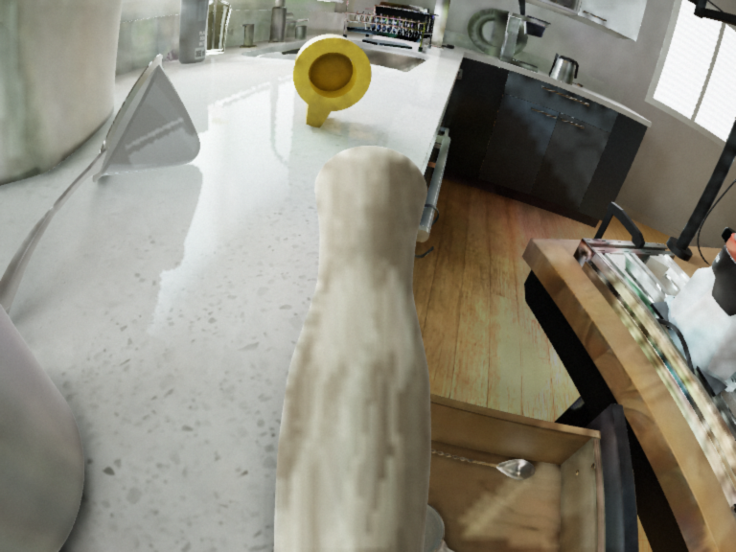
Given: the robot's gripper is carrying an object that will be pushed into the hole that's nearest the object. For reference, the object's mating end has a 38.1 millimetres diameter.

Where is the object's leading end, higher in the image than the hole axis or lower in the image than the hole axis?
Higher

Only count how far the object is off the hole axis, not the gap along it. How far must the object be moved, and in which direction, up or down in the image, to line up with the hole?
4 mm down

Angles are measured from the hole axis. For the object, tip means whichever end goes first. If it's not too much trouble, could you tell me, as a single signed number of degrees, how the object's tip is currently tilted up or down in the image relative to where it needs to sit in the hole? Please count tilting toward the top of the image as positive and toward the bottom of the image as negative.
+22°

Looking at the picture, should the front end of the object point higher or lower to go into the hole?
lower

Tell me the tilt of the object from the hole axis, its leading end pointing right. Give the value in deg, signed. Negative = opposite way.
12

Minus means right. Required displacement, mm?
-3 mm
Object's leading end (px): (371, 178)
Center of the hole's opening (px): (332, 75)

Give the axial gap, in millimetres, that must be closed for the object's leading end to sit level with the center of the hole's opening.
Hard to tell when looking along the axis: roughly 194 to 229 mm. A look from the side would settle it.
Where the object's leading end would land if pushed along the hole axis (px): (329, 71)
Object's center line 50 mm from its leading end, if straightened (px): (406, 272)
